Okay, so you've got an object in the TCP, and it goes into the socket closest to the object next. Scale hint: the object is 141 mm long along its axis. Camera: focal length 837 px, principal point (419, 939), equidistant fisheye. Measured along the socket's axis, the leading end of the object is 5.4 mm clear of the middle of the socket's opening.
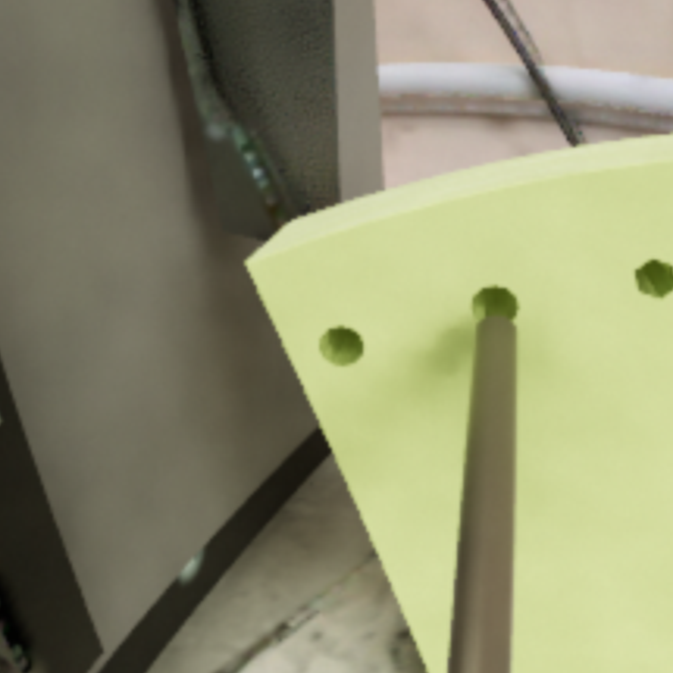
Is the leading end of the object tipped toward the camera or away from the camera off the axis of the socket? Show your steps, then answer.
If it were straight, the object would be seen about 18° from end-on
It's seen about 31° from end-on
Its tail end leans 31 - 18 = 13° away from the camera, so its leading end points toward the camera
=> toward
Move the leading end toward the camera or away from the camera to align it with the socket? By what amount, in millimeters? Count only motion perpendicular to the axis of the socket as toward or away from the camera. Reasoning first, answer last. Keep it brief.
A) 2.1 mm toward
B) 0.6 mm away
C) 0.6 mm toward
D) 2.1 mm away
Leading end at (495, 332), socket at (494, 306)
Gap along the axis ≈ 5.4 mm
Pushed straight in, it lands at (496, 320)
Its miss has a component of 13.9 px away from the camera
Scale that way ≈ 6.59 px/mm
Offset = 13.9 / 6.59 = 2.1 mm
=> A
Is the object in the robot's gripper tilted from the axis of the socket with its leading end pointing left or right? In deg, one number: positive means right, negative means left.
0
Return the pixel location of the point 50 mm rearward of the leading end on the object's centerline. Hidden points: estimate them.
(482, 610)
